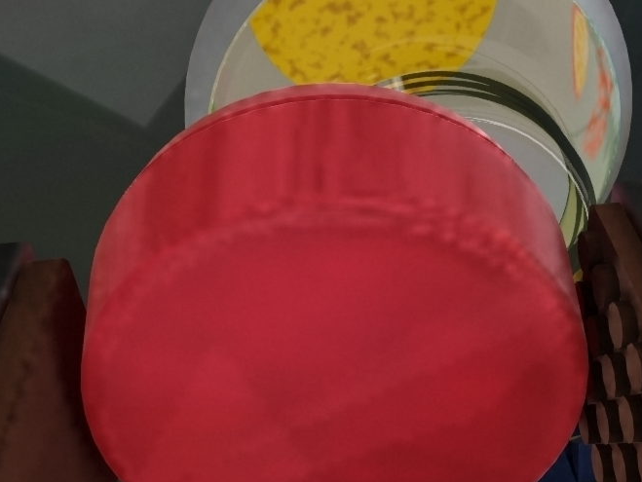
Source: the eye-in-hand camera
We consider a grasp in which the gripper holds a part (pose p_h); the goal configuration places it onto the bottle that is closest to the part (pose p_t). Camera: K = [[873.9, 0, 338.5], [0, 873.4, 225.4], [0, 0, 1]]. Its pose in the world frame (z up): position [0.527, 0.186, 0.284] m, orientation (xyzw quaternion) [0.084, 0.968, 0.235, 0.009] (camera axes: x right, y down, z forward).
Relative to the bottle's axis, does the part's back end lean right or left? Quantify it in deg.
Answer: 0°
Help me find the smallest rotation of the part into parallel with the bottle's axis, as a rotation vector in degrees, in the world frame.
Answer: [8, 0, 0]
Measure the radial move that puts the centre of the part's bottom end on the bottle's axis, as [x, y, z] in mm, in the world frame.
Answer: [-10.4, 4.1, 0.0]
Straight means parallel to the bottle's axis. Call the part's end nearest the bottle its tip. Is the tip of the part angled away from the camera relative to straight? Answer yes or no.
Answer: no
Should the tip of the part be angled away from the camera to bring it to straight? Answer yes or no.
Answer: yes
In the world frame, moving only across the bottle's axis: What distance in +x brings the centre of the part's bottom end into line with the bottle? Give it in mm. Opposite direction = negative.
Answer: -10.4
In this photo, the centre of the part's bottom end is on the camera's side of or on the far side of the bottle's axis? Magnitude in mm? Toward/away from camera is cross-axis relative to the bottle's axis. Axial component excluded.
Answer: 3.9 mm to the camera's side
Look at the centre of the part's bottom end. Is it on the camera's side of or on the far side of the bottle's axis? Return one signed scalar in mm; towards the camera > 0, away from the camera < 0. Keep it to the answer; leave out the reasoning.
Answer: 3.9
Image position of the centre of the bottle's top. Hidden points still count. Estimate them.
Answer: (443, 259)
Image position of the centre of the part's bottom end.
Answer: (329, 266)
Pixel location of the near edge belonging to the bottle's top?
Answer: (426, 112)
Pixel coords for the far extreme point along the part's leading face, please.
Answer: (358, 410)
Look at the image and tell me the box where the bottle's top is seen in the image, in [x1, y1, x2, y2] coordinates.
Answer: [288, 112, 595, 383]
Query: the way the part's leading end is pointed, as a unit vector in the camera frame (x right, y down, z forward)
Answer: [-0.04, -0.57, 0.82]
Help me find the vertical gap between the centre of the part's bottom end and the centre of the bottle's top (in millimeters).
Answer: 5.2
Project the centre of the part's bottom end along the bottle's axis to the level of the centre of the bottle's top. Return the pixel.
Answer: (329, 239)
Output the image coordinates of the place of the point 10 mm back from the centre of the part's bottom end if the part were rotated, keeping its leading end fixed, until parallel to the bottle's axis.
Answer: (331, 329)
